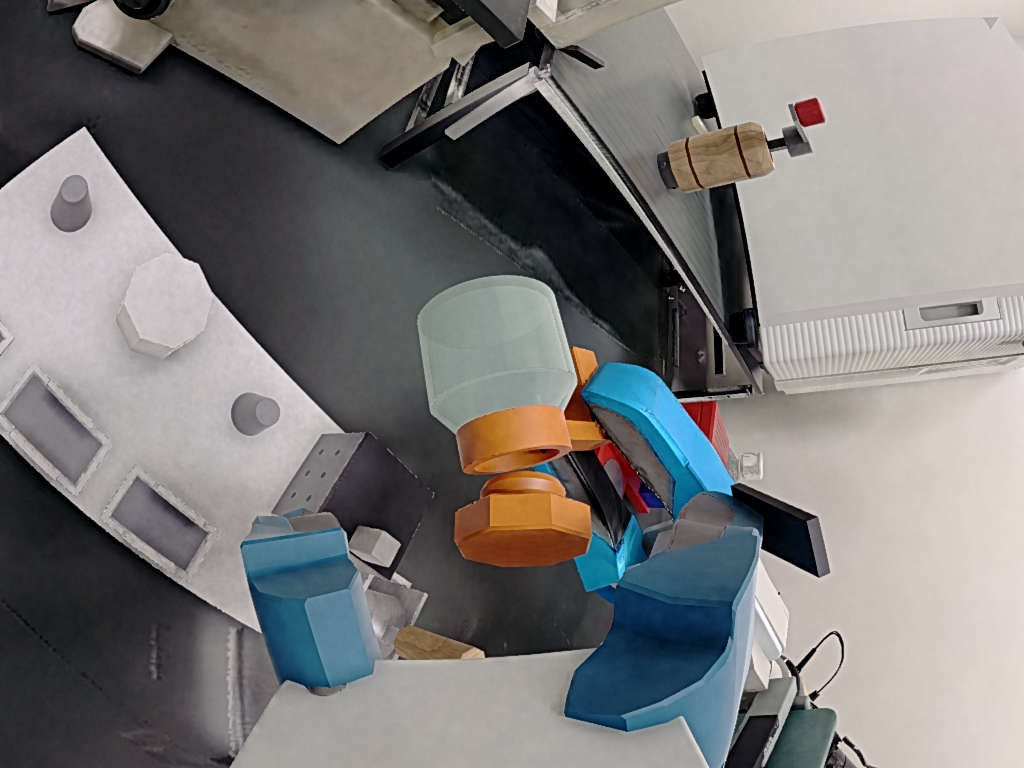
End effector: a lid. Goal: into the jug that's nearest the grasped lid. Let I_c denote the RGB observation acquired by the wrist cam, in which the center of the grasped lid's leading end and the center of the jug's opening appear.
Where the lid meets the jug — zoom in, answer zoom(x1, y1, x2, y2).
zoom(430, 400, 600, 570)
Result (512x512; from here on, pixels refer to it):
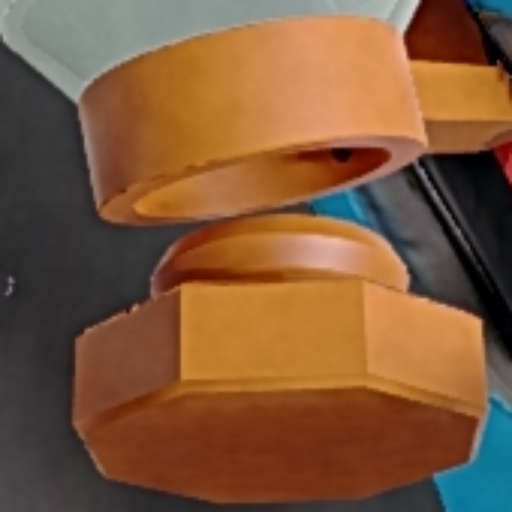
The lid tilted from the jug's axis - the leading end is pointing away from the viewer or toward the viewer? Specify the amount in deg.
away, 18°
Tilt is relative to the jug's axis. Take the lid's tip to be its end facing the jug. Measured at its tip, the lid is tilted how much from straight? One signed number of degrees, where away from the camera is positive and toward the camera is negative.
+18°
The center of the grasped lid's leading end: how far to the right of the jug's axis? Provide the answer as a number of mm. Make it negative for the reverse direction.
0
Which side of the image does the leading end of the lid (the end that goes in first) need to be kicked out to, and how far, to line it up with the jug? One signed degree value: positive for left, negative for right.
9°
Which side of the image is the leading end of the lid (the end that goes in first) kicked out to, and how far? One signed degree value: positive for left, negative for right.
-9°
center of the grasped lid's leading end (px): (278, 266)
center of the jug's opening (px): (263, 183)
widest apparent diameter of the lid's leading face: 245 px
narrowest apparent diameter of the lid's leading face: 102 px
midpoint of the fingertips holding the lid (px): (278, 416)
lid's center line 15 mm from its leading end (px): (282, 385)
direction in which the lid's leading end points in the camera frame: [-0.01, -0.80, 0.60]
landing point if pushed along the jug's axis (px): (261, 184)
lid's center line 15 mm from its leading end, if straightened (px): (305, 390)
